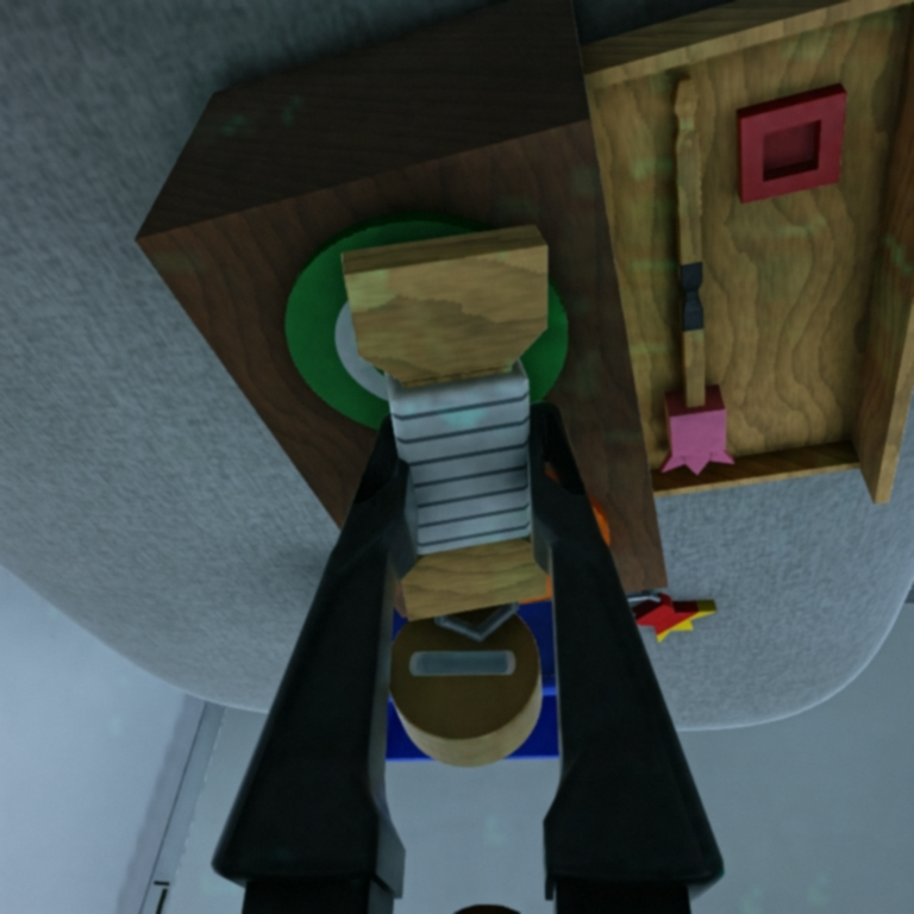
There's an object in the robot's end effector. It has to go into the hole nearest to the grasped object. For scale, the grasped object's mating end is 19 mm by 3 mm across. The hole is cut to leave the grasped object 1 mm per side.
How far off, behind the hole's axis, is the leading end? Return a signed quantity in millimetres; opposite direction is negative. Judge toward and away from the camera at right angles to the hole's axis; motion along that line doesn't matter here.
4
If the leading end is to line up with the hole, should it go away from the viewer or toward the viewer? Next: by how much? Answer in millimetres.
toward, 4 mm
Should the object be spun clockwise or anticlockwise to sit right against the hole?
clockwise
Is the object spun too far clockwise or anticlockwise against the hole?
anticlockwise
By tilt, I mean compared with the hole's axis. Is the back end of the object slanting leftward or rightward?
It slants rightward.
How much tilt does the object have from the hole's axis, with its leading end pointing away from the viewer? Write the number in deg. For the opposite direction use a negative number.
-9.0
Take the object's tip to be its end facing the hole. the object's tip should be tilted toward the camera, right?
no
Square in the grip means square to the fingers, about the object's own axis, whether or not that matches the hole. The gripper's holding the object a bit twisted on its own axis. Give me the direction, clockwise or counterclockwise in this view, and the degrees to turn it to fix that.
Clockwise, 11.3°
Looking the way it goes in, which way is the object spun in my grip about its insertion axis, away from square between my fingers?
Counterclockwise
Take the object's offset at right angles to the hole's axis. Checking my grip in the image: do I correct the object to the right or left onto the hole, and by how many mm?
Left, 5 mm
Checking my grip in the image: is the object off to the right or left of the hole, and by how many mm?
Right, 5 mm
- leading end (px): [479, 638]
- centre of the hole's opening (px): [462, 663]
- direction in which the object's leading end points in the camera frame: [0.08, 0.76, 0.65]
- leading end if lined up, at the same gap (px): [461, 660]
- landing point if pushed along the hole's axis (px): [480, 641]
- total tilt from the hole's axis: 9.7°
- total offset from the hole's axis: 7 mm
